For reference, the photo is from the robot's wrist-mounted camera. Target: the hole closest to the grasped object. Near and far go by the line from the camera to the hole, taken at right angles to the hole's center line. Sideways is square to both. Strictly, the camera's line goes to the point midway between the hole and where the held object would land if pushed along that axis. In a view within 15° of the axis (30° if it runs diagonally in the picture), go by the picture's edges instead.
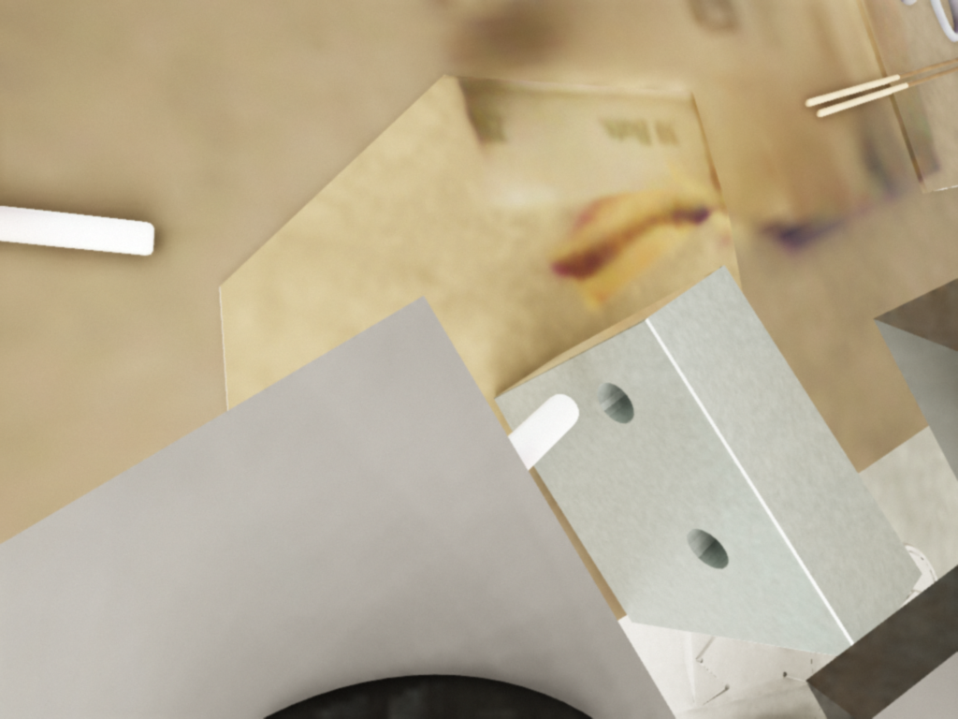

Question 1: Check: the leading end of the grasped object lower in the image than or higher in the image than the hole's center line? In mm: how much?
8.9 mm higher
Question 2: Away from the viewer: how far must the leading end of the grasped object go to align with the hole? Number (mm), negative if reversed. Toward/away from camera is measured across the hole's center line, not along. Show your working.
Leading end at [565, 407], hole at [615, 403]
Gap along the axis ≈ 16.8 mm
Pushed straight in, it lands at [598, 383]
Its miss has a component of 1.6 px away from the viewer
Scale that way ≈ 1.7 px/mm
Offset = 1.6 / 1.7 = 0.9 mm
So: -0.9
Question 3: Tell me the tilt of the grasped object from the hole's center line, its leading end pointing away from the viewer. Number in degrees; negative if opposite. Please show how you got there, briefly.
Leading end at [565, 407]
20 mm back along its center line: [534, 437]
If it were straight, that would be at [523, 437]
The difference has a component of 7.1 px toward the viewer
At about 1.47 px/mm, that's 7.1 / 1.47 = 4.8 mm
Its back end leans asin(4.8 / 20) = 14° that way, so its leading end points away from the viewer
So: +14
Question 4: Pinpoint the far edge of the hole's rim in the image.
[603, 411]
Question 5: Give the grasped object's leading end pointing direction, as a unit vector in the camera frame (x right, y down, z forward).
[0.59, -0.42, 0.69]
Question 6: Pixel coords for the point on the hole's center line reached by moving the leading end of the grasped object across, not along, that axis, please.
[583, 427]
